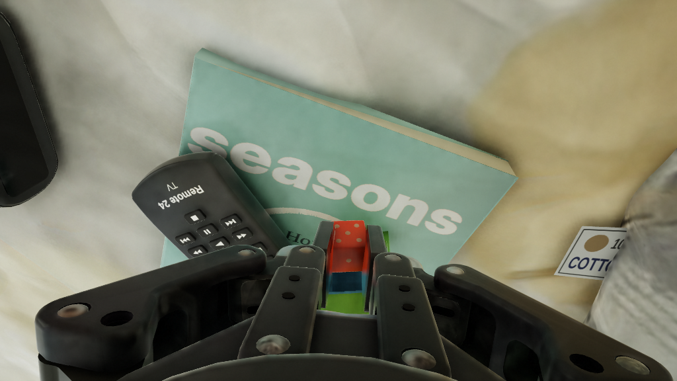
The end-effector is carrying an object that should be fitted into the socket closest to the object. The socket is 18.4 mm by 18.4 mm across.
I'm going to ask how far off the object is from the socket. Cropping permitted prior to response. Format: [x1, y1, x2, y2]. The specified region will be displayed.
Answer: [270, 210, 370, 310]
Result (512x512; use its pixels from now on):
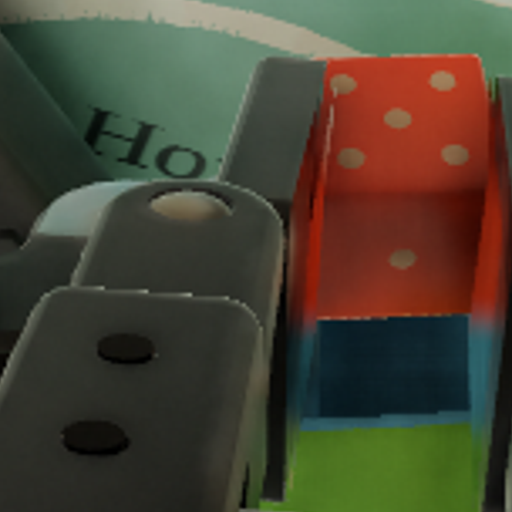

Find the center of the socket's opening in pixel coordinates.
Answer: x=400, y=316

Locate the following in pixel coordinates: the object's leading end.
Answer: x=387, y=249

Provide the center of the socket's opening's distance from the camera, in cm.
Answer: 18.0 cm

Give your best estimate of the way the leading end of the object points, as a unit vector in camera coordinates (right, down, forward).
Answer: [-0.04, 0.77, 0.63]

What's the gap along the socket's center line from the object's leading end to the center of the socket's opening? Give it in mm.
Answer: 8 mm

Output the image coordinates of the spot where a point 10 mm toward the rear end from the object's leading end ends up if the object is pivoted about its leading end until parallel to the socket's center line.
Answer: x=368, y=193

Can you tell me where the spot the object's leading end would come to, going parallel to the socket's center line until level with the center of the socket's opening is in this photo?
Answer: x=401, y=287

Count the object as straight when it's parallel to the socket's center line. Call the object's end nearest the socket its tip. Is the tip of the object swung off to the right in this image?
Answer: No.

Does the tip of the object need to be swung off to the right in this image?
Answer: Yes.

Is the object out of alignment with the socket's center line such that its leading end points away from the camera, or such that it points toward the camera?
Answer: toward

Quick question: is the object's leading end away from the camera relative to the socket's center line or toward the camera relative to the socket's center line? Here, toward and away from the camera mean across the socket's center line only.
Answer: away

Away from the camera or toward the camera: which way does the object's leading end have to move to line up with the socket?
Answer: toward

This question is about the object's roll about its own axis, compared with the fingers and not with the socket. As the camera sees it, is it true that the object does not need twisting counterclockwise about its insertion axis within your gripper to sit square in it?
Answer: Yes

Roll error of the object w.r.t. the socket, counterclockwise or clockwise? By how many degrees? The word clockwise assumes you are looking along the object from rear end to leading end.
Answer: 7 degrees counterclockwise

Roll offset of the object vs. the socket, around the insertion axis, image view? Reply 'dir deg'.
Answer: ccw 7

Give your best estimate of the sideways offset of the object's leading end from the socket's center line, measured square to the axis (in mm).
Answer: 3
